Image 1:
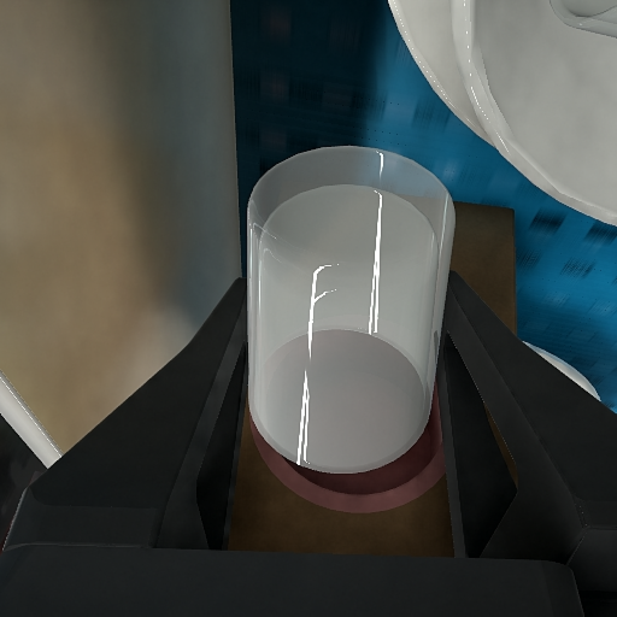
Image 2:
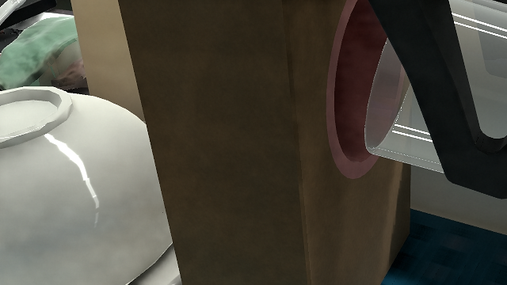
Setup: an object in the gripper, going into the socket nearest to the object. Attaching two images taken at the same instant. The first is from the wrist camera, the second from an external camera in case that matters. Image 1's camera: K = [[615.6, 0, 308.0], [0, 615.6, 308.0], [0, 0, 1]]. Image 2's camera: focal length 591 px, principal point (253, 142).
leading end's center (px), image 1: (339, 393)
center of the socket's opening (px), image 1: (355, 404)
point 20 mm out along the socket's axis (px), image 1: (360, 369)
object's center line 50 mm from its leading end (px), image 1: (349, 248)
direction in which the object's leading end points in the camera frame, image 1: [0.00, 0.69, 0.72]
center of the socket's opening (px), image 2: (372, 74)
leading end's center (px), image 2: (397, 69)
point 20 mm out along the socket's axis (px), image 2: (447, 82)
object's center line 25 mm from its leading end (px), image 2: (491, 95)
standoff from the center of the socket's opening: 0.0054 m
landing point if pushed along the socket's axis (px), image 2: (378, 67)
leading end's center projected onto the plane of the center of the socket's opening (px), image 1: (338, 401)

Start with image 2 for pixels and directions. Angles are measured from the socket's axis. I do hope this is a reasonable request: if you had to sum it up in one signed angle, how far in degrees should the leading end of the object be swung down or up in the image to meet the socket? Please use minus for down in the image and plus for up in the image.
-9°

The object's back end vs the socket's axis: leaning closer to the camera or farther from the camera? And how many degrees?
farther, 5 degrees

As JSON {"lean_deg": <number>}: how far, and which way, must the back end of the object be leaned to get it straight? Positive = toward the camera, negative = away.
{"lean_deg": 5}

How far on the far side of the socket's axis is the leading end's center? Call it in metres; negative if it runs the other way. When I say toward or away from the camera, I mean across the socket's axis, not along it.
0.0043

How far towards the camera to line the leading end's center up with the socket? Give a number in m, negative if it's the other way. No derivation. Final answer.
0.0043
